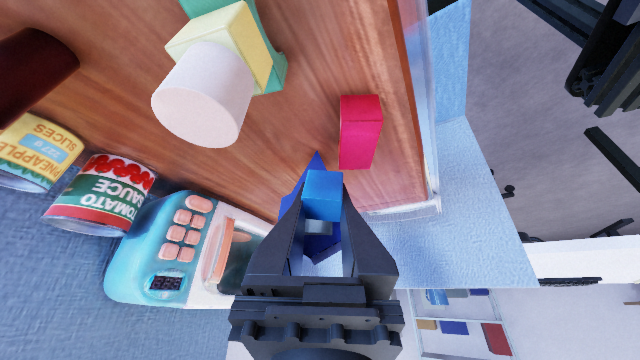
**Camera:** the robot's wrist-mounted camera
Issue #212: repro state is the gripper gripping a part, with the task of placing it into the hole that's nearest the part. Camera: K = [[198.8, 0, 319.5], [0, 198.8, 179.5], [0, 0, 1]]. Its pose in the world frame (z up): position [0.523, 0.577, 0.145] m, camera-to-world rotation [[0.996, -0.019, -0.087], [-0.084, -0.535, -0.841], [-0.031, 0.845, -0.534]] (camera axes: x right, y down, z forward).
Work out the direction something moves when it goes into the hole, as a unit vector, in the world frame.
[0.00, -1.00, 0.00]
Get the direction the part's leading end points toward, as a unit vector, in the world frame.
[-0.05, -0.98, 0.18]
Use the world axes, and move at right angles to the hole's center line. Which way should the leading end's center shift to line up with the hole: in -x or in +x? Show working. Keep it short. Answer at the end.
Move right ≈ -11.4 mm, along [0.97, 0.00, -0.24]
Move away from the camera ≈ -2.2 mm, along [-0.24, 0.00, -0.97]
x: -11.4 × 0.97 + -2.2 × -0.24 = -10.5 mm
So: -x
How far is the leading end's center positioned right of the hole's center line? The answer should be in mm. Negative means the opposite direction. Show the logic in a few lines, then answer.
Leading end at (324, 206), hole at (312, 215)
Gap along the axis ≈ 9.1 mm
Pushed straight in, it lands at (324, 210)
Its miss has a component of 12.7 px right
Scale that way ≈ 1.12 px/mm
Offset = 12.7 / 1.12 = 11.3 mm
So: 11.3
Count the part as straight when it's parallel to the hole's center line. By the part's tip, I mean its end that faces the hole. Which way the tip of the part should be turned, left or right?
It should be turned to the right.
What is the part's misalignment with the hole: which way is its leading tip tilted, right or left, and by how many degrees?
Left, 5 degrees
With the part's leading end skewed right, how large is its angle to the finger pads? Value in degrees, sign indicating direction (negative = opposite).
1
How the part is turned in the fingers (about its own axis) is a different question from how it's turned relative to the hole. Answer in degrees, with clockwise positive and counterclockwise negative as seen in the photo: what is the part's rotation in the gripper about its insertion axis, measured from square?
+6°
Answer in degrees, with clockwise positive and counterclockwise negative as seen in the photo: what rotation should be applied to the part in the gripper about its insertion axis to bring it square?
-6°
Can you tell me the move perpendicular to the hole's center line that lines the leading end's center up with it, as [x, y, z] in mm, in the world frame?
[-10.6, 0.0, 4.8]
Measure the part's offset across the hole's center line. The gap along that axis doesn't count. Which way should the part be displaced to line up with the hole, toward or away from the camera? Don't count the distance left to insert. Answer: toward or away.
toward
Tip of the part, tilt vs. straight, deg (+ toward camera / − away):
9°
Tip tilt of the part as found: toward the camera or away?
As found, the tip is tilted 9° toward the camera.
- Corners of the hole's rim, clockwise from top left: (297, 200), (330, 200), (329, 232), (293, 232)
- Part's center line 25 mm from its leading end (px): (323, 187)
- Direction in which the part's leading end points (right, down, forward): [0.02, 0.68, 0.73]
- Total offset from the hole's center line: 11.6 mm
